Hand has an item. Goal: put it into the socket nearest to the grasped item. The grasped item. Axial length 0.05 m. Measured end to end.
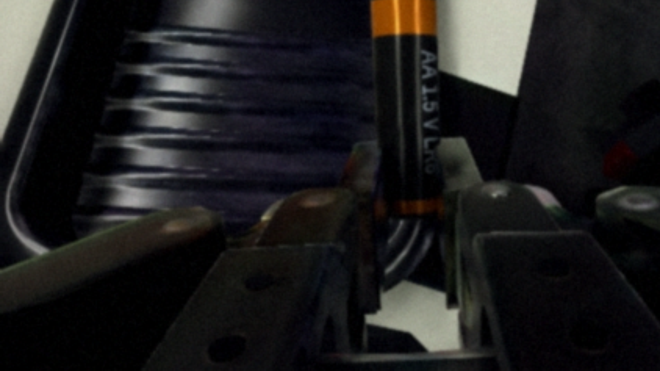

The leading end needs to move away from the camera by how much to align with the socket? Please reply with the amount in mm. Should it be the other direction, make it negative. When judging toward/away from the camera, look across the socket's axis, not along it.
-1.9
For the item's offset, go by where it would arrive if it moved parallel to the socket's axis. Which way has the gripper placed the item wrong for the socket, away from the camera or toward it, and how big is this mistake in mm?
Away from the camera, 1.9 mm.
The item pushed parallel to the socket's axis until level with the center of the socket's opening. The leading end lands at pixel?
[375, 348]
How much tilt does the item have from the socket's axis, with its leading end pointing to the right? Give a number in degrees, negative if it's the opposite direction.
16
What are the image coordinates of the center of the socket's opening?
[384, 355]
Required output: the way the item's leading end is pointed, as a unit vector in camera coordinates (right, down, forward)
[0.02, 1.00, 0.09]
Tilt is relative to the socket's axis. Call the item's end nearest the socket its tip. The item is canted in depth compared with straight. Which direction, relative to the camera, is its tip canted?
Toward the camera
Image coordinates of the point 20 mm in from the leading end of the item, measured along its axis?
[409, 131]
